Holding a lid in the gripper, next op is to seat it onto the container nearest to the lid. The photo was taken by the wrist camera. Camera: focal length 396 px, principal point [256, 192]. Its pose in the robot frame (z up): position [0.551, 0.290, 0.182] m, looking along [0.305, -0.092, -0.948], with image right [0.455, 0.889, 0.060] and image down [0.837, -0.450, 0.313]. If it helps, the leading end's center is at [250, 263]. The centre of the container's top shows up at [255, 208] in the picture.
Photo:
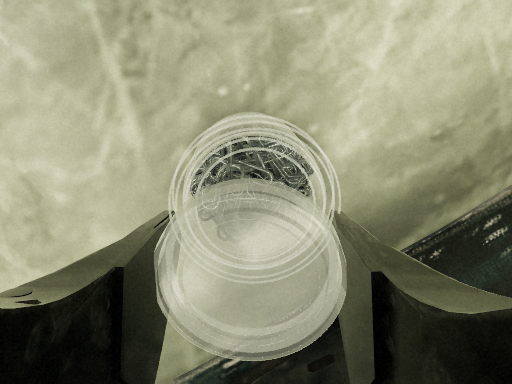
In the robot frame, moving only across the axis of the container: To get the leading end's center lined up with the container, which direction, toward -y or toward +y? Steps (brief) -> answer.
Move to the right ≈ 4.1 mm, along [0.35, 0.94, 0.00]
Move away from the viewer ≈ -14.7 mm, along [0.94, -0.35, 0.00]
y: 4.1 × 0.94 + -14.7 × -0.35 = 9.0 mm
So: +y
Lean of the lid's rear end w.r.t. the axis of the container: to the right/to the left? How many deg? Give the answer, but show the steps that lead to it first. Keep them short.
Leading end at [250, 263]
10 mm back along its center line: [248, 280]
If it were straight, that would be at [252, 279]
The difference has a component of 3.4 px to the left
At about 3.31 px/mm, that's 3.4 / 3.31 = 1.0 mm
Its rear end leans asin(1.0 / 10) = 6° that way, so its leading end points to the right
So: left, 6 degrees
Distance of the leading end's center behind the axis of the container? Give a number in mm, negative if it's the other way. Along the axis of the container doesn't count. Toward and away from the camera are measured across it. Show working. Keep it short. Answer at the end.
Leading end at [250, 263], container at [255, 208]
Gap along the axis ≈ 11.1 mm
Pushed straight on, it lands at [249, 248]
Its miss has a component of 38.9 px away from the viewer
Scale that way ≈ 2.65 px/mm
Offset = 38.9 / 2.65 = 14.7 mm
So: 14.7
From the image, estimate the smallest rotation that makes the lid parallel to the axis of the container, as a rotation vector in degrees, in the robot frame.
[-6, 1, 0]
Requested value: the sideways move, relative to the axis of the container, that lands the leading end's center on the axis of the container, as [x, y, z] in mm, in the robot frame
[-12.3, 9.0, 0.0]
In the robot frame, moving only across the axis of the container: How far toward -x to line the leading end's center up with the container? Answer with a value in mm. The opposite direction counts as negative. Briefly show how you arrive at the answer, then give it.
Move to the right ≈ 4.1 mm, along [0.35, 0.94, 0.00]
Move away from the viewer ≈ -14.7 mm, along [0.94, -0.35, 0.00]
x: 4.1 × 0.35 + -14.7 × 0.94 = -12.4 mm
So: 12.4
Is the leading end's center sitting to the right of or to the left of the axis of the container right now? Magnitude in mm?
left, 4.1 mm
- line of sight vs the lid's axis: 30 degrees
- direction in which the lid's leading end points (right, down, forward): [0.04, -0.34, 0.94]
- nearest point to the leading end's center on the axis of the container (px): [257, 220]
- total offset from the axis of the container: 15.2 mm
